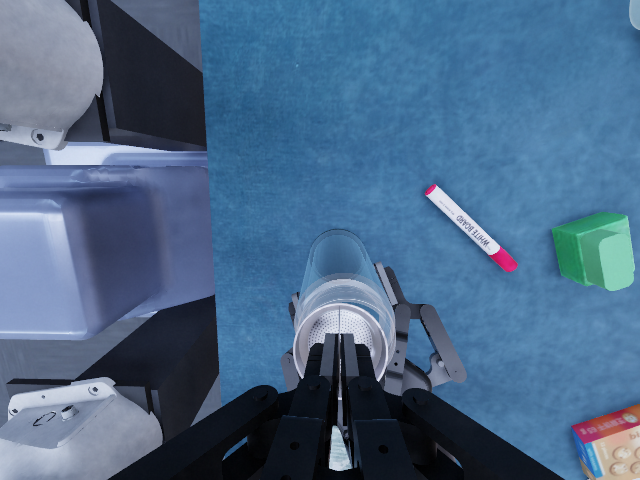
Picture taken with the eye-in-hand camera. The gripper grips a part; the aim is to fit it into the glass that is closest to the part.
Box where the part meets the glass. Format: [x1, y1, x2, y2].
[200, 240, 410, 450]
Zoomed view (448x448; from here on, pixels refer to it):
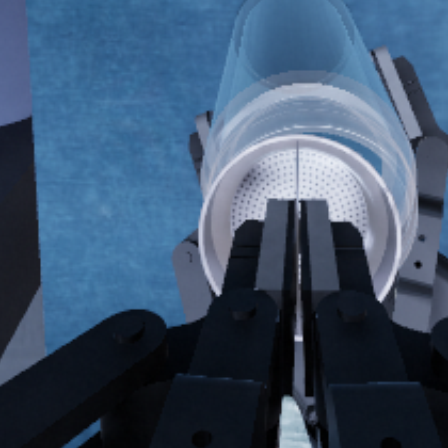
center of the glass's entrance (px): [311, 220]
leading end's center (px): [298, 218]
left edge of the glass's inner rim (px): [217, 227]
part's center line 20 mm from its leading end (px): [299, 244]
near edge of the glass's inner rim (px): [304, 132]
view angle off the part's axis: 17.0 deg
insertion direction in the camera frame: [0.03, -0.23, 0.97]
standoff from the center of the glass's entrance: 9.2 mm
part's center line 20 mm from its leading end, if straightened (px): [301, 266]
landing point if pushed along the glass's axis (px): [297, 200]

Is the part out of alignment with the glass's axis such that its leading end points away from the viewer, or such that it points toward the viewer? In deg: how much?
16.2 deg away

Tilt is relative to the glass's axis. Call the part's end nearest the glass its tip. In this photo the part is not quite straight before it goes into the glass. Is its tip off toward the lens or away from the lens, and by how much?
Away from the lens, 16.2°

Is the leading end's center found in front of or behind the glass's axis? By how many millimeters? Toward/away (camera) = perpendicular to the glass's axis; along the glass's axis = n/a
6.8 mm in front
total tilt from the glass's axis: 16.2 deg
